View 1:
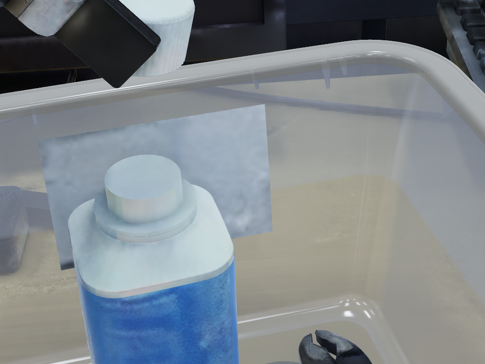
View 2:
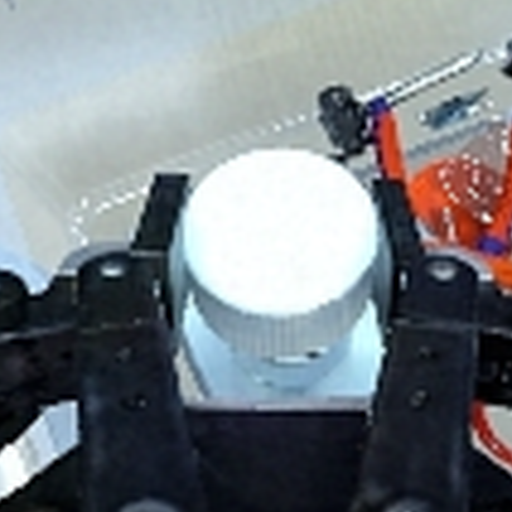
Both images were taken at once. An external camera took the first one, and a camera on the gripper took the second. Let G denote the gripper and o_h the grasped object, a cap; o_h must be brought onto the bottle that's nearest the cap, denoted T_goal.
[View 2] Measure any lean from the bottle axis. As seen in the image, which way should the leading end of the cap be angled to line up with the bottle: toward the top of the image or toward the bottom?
top

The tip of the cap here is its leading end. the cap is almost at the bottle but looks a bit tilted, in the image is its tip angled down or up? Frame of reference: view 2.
its tip is angled down.

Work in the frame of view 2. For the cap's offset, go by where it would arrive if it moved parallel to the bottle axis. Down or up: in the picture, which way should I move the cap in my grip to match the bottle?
up

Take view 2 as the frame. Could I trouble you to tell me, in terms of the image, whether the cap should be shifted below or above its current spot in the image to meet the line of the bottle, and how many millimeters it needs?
Above, 2.5 mm

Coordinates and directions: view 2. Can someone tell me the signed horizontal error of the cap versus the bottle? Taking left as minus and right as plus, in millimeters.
-5.5 mm

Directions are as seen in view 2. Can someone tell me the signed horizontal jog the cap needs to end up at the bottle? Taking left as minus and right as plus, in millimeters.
+5.5 mm

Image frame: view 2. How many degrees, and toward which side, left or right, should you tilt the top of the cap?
5 degrees, right

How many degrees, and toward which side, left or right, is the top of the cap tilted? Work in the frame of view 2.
5 degrees, left

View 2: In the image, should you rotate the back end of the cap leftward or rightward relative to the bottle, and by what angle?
Rightward, 5°
